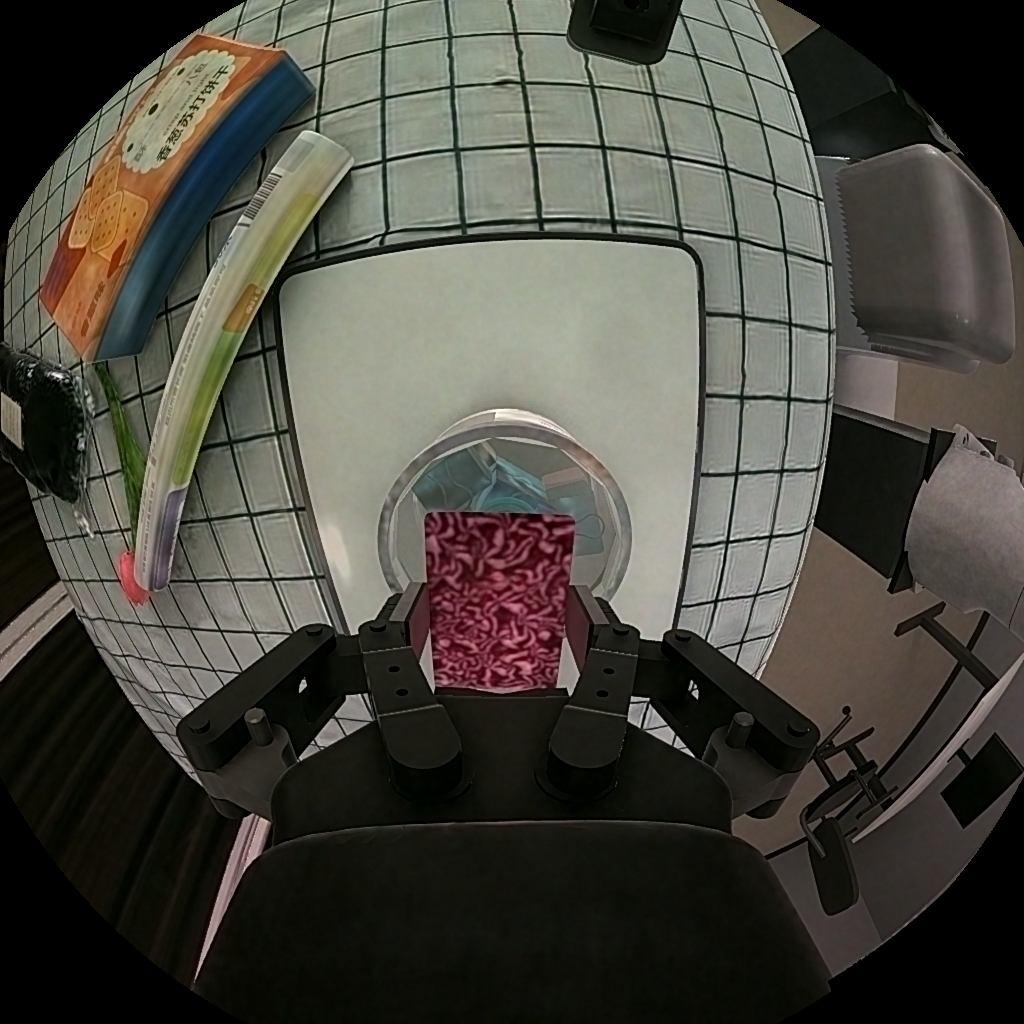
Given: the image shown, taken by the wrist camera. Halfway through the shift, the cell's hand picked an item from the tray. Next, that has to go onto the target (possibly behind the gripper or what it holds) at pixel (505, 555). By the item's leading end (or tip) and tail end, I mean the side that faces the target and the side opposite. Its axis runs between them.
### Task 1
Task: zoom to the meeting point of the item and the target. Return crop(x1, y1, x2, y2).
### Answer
crop(190, 240, 730, 780)
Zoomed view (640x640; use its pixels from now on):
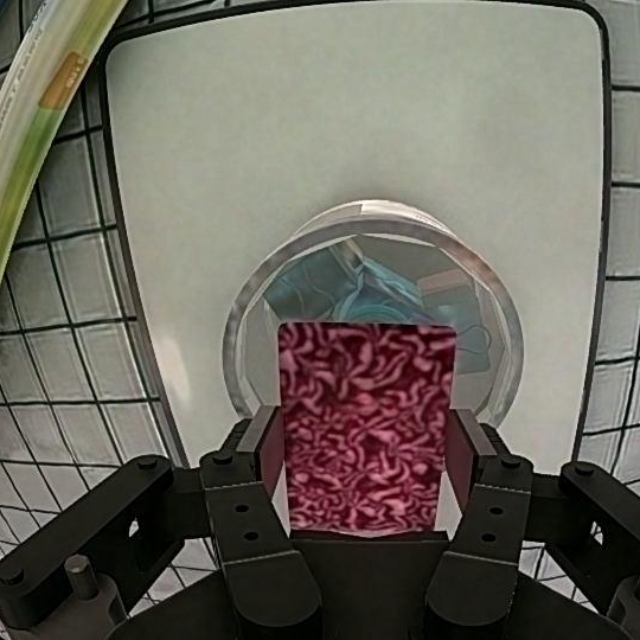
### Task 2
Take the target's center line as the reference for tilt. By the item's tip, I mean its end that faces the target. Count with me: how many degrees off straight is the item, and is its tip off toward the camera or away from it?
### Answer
5 degrees, away from the camera.
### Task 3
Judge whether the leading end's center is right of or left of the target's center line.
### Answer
left
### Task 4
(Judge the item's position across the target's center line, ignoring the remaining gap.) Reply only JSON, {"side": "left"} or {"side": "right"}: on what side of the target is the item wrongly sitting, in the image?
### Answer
{"side": "left"}
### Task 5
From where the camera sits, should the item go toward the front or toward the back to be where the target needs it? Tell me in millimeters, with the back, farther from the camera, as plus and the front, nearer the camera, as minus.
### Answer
-24.2 mm
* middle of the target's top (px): (374, 374)
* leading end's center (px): (362, 441)
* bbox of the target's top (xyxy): [224, 218, 524, 488]
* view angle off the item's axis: 32°
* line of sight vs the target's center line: 29°
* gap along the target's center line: 4.4 mm
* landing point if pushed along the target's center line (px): (362, 433)
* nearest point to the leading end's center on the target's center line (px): (374, 380)
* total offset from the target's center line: 24.6 mm
